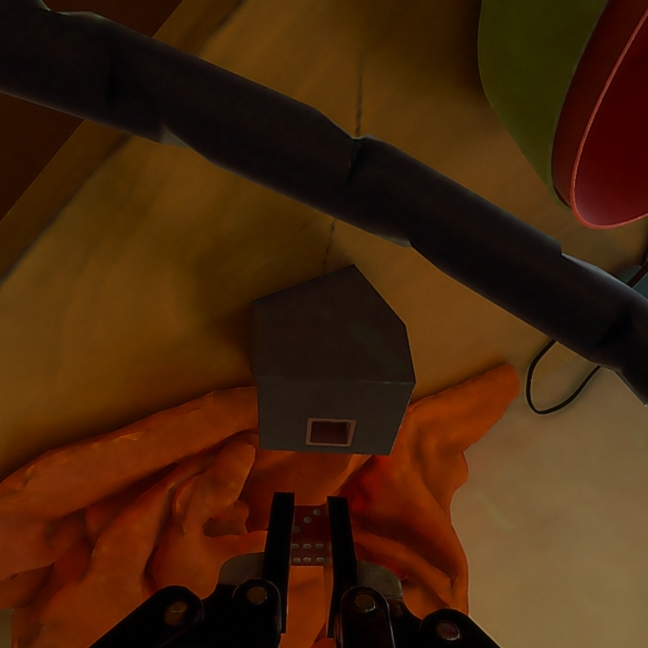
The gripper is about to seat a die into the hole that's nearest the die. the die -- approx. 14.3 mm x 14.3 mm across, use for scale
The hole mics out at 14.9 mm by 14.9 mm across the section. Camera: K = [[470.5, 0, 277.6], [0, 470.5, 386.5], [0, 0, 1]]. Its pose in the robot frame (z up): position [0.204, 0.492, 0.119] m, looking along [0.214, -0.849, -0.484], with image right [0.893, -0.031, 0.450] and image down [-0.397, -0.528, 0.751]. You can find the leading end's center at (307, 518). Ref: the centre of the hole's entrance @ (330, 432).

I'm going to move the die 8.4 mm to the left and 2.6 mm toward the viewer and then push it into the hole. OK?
Not yet. That move goes the wrong way. Tilt the die's back end 15 degrees away from the viewer, pivoting on its leading end. Roll it 6 degrees clockwise, as seen from its back end. Shift the die 8.4 mm to the right and 2.6 mm toward the viewer. Then guide it straight in.

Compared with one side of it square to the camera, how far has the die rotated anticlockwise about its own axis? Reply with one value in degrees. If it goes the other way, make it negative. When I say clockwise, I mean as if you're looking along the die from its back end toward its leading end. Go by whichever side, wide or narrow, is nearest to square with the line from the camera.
+3

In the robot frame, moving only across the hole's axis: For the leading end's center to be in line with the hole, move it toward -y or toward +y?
+y

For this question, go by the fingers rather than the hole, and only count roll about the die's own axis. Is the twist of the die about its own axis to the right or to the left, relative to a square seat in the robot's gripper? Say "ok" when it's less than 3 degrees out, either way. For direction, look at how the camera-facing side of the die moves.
left

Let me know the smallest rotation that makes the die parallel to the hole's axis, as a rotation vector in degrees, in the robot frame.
[13, 0, 7]

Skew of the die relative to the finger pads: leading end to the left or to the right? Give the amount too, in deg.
0 degrees

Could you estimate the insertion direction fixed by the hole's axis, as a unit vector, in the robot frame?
[0.48, -0.14, -0.86]

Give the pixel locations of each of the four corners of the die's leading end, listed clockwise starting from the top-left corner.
(286, 504), (328, 504), (328, 531), (288, 531)

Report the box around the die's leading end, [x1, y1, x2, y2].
[286, 504, 328, 531]

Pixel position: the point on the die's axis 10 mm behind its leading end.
(307, 542)

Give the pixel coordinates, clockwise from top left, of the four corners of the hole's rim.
(312, 420), (351, 422), (346, 444), (309, 442)

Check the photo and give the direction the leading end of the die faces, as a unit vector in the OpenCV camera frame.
[0.06, -0.57, 0.82]

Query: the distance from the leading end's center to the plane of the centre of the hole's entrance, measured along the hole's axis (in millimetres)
34.4

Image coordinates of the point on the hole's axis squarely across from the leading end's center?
(332, 515)

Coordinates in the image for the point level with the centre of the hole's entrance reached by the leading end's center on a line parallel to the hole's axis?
(308, 436)

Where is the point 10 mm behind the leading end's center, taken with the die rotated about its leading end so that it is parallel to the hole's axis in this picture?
(307, 546)
